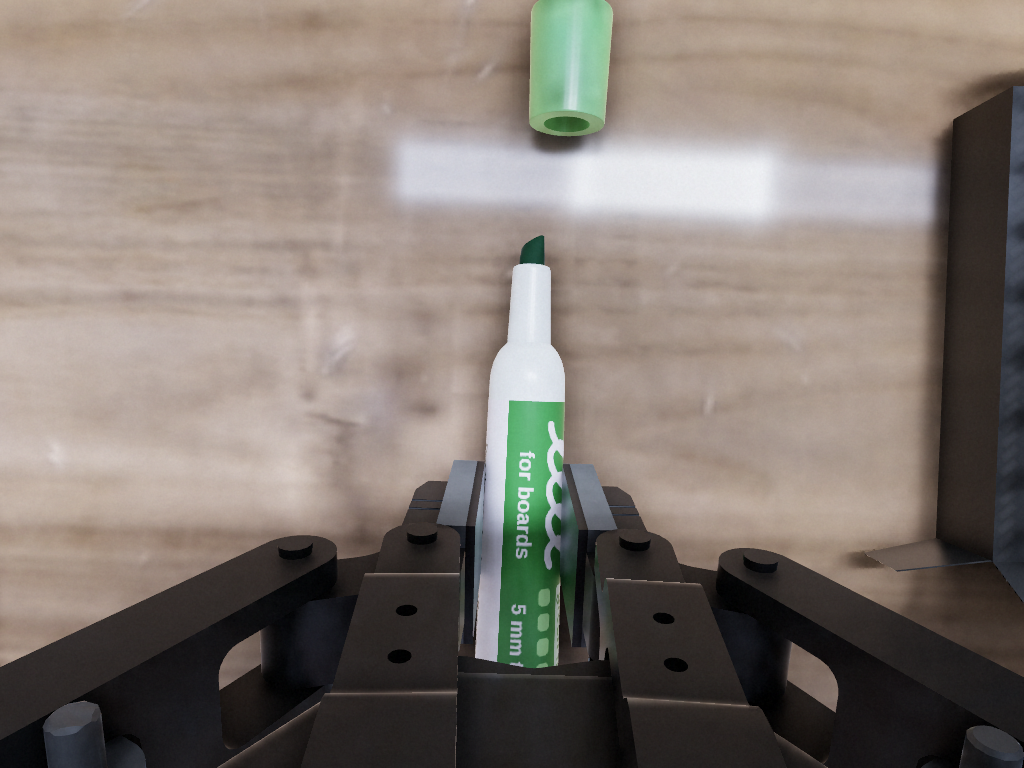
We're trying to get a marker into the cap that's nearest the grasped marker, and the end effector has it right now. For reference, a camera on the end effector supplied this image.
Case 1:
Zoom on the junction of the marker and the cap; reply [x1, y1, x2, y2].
[350, 80, 770, 500]
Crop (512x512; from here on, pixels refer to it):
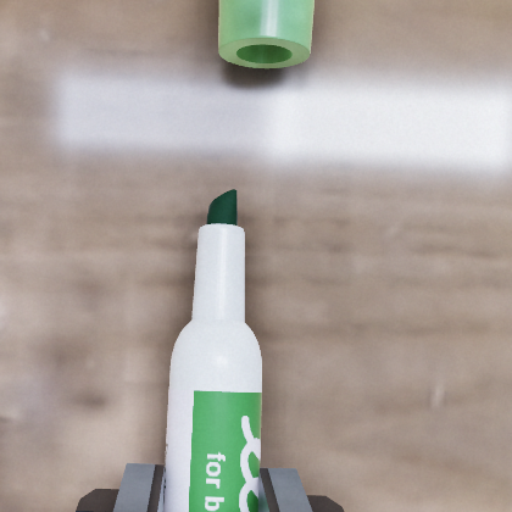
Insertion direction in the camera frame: [0.05, -1.00, -0.02]
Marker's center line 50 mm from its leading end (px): (216, 476)
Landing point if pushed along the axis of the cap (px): (234, 58)
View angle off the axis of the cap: 72°
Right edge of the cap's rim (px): (292, 55)
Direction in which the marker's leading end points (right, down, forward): [0.04, -1.00, 0.01]
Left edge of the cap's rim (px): (235, 53)
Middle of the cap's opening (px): (264, 54)

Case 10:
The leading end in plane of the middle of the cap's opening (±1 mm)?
No
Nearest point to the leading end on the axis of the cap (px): (257, 188)

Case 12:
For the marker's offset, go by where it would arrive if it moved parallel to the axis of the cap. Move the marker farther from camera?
No

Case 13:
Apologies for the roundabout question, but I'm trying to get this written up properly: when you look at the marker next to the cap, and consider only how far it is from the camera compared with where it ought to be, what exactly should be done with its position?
Move it closer to the camera
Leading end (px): (227, 189)

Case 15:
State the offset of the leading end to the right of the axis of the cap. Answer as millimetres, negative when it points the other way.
-5

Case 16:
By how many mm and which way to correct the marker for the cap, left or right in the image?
5 mm right
